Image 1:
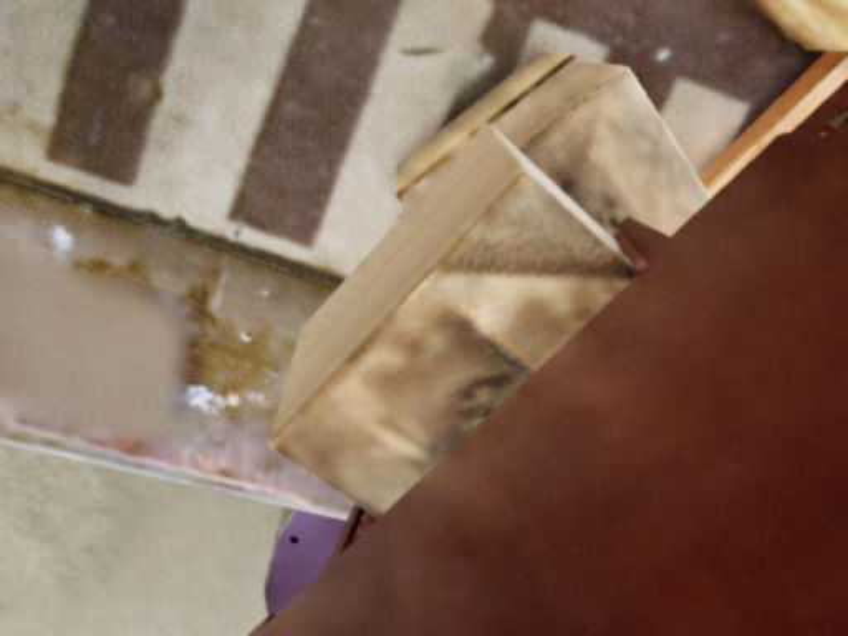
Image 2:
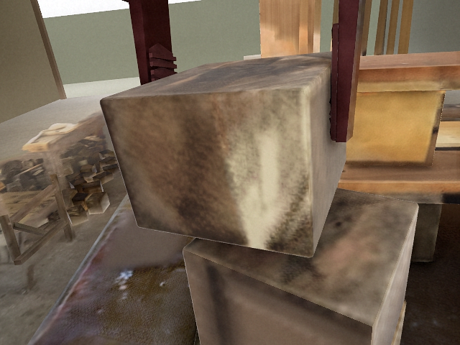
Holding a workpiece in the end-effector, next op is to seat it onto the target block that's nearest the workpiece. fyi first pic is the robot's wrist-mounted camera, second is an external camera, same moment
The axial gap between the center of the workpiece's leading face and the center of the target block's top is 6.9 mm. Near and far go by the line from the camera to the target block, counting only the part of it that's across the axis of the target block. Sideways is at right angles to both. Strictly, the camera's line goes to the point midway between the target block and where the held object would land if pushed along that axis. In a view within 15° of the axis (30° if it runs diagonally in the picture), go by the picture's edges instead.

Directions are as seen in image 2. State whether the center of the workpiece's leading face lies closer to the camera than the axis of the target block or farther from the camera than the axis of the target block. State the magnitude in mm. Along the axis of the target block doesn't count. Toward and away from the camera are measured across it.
Farther, 21.2 mm
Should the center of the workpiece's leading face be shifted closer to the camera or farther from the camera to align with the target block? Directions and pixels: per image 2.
Closer
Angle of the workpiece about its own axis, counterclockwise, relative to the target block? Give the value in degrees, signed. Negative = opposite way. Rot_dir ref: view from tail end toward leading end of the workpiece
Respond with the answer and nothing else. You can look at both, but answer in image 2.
11
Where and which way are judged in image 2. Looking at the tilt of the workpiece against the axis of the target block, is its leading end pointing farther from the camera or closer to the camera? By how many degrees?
Farther, 1°
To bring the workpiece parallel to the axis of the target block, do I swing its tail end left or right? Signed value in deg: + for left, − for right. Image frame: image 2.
-2
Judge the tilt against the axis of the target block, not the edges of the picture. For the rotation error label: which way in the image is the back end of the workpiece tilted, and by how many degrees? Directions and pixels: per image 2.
Left, 2°
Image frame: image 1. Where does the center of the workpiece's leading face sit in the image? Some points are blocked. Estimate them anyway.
(497, 321)
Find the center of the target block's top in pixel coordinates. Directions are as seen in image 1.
(590, 264)
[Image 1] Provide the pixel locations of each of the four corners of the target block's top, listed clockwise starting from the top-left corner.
(401, 240), (628, 63), (769, 287), (558, 429)
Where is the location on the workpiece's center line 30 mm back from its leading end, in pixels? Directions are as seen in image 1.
(512, 367)
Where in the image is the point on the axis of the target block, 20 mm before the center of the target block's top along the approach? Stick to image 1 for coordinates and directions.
(608, 285)
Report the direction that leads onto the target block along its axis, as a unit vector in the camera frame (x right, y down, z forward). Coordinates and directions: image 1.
[-0.04, -0.37, 0.93]
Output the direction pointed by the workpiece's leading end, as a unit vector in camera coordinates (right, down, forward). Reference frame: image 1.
[-0.04, -0.41, 0.91]
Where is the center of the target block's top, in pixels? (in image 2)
(306, 223)
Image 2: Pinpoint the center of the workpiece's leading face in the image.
(251, 192)
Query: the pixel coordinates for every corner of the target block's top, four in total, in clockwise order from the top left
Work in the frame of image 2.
(180, 248), (273, 174), (419, 201), (374, 327)
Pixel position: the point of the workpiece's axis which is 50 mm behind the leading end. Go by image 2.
(239, 98)
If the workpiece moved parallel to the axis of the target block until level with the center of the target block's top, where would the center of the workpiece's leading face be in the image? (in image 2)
(252, 203)
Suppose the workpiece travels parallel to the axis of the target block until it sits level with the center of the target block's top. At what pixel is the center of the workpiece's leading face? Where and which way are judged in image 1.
(494, 313)
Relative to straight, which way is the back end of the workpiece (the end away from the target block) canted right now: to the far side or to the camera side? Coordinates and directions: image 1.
Far side
